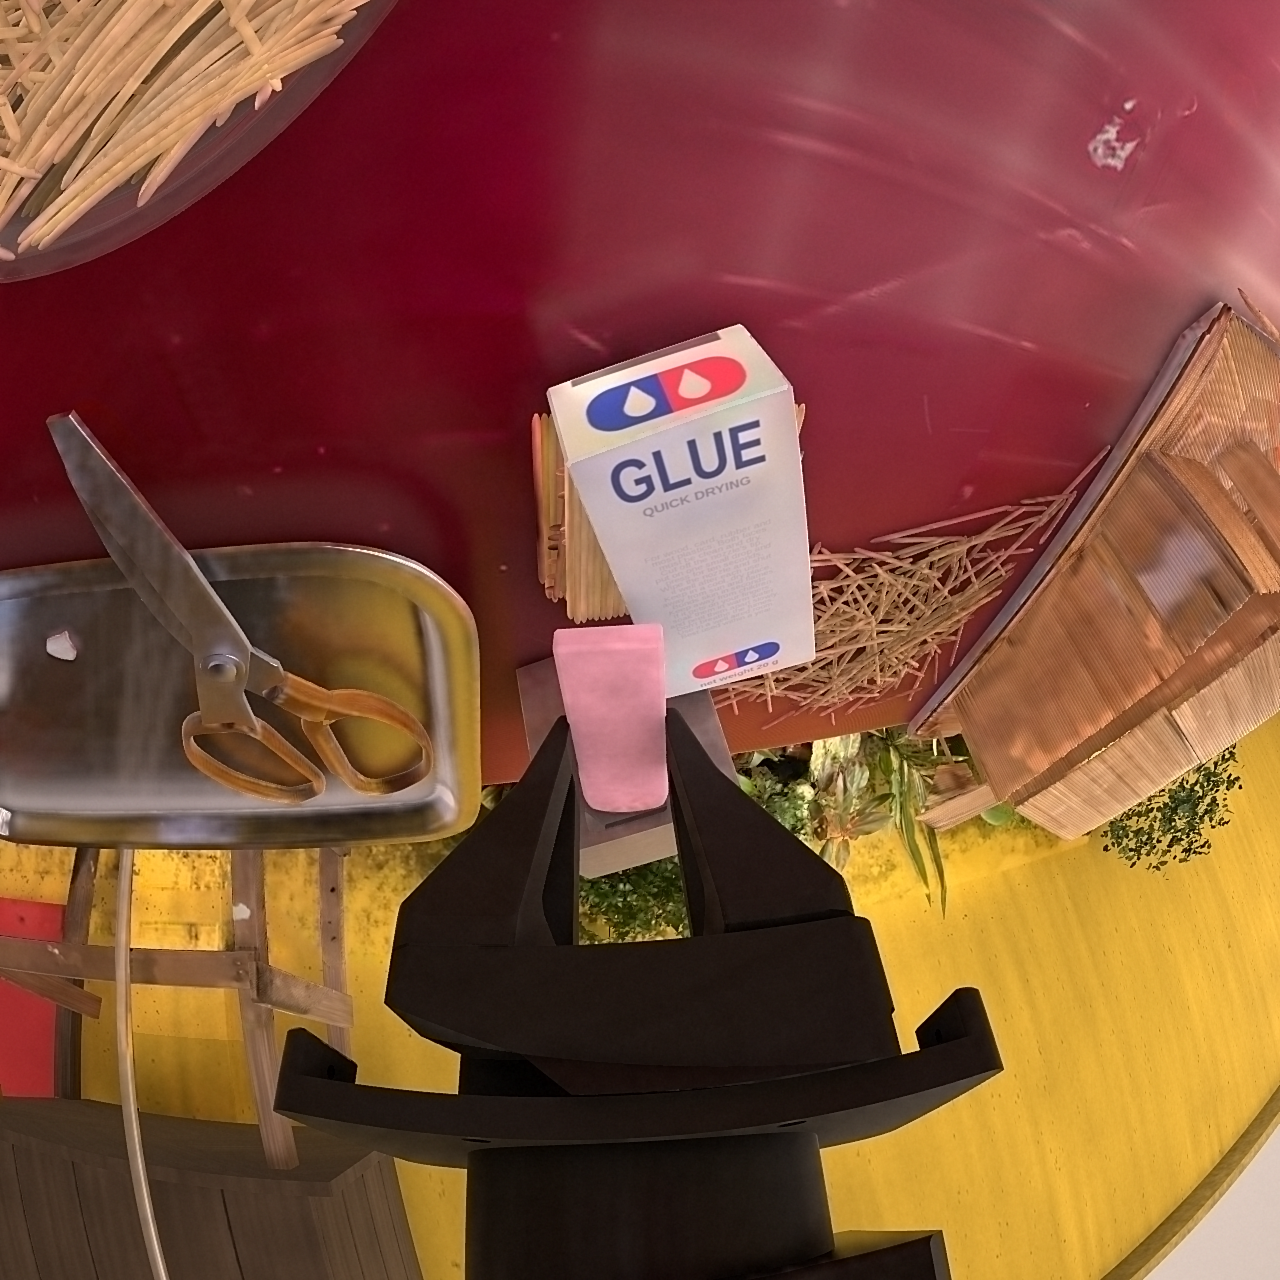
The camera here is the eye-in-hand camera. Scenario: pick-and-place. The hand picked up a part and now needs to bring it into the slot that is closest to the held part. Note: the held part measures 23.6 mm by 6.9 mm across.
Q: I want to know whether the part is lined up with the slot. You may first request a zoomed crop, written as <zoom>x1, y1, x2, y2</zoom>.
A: <zoom>400, 580, 730, 910</zoom>
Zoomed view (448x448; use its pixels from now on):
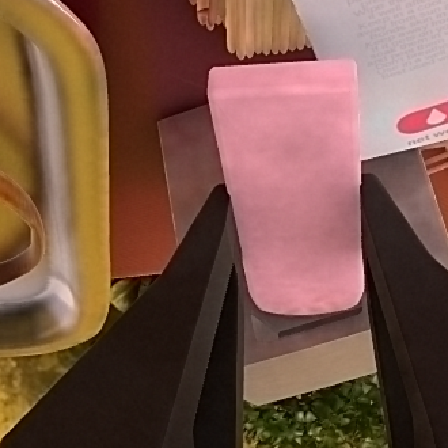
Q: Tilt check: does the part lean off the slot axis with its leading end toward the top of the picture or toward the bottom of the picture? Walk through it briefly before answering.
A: Leading end at [309, 303]
50 mm back along its center line: [289, 146]
If it were straight, that would be at [229, 223]
The difference has a component of 79.9 px toward the top of the picture
At about 5.53 px/mm, that's 79.9 / 5.53 = 14.4 mm
Its back end leans asin(14.4 / 50) = 17° that way, so its leading end points toward the bottom of the picture
=> Down
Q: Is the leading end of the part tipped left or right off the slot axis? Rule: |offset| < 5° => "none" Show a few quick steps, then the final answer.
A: Leading end at [309, 303]
50 mm back along its center line: [289, 146]
If it were straight, that would be at [229, 223]
The difference has a component of 52.1 px right
At about 5.76 px/mm, that's 52.1 / 5.76 = 9.0 mm
Its back end leans asin(9.0 / 50) = 10° that way, so its leading end points left
=> Left
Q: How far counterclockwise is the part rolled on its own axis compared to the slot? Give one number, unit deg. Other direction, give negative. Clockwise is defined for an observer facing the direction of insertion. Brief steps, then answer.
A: Across its leading end, its midline runs from [272, 305] to [346, 301]
Matched to the slot, that would run from [272, 310] to [345, 296]
So it's rolled about 9° clockwise
=> -9
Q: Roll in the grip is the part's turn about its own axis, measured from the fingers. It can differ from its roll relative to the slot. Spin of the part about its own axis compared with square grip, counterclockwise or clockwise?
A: Clockwise
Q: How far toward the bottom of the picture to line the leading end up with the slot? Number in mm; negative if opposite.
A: 0.6
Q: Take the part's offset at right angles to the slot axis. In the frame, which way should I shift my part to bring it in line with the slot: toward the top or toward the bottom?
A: bottom
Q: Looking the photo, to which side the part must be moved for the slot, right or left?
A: Left
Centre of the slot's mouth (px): [306, 311]
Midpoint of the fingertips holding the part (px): [297, 203]
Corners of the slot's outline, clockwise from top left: [249, 310], [355, 278], [364, 312], [256, 344]
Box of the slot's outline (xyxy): [249, 278, 364, 344]
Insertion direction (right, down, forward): [0.24, 0.49, 0.84]
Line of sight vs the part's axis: 32°
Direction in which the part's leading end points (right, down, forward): [0.05, 0.73, 0.68]
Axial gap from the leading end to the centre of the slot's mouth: 4.2 mm
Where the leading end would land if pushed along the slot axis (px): [314, 308]
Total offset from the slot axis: 2.0 mm
